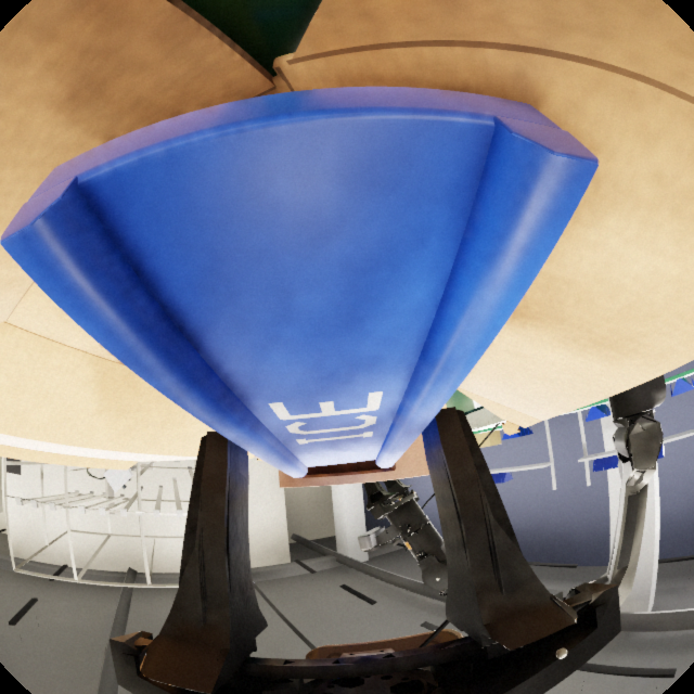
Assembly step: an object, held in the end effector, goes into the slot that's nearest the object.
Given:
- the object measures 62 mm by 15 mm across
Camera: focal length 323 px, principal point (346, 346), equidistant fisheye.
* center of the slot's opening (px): (345, 462)
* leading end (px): (341, 461)
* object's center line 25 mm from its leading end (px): (339, 455)
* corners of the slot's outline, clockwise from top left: (295, 453), (393, 445), (396, 470), (296, 478)
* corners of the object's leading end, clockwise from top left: (290, 454), (389, 443), (392, 467), (292, 478)
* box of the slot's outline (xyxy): [295, 445, 396, 478]
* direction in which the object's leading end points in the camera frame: [0.02, 0.48, 0.88]
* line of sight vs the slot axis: 1°

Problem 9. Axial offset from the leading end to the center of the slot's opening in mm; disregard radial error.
Can't tell exactly from nearly end-on: probably 0 to 16 mm. A side view would help.
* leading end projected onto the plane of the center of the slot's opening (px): (341, 461)
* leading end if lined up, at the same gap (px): (345, 462)

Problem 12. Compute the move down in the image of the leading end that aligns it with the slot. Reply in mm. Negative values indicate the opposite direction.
1

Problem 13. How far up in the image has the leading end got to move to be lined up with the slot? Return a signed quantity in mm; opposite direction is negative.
-1

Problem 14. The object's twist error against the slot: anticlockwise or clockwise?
The twist error is anticlockwise.

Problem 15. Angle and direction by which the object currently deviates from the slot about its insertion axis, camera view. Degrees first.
2° counterclockwise

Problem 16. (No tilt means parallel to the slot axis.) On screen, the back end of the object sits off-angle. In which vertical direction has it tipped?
Up

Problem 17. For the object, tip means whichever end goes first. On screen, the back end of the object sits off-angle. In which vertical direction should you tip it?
Down

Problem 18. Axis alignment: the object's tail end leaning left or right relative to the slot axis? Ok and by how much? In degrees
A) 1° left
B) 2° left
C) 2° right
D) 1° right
B

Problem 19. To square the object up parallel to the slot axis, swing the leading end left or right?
left

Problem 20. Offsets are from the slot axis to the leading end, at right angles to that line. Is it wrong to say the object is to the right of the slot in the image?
Yes
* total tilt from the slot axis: 9°
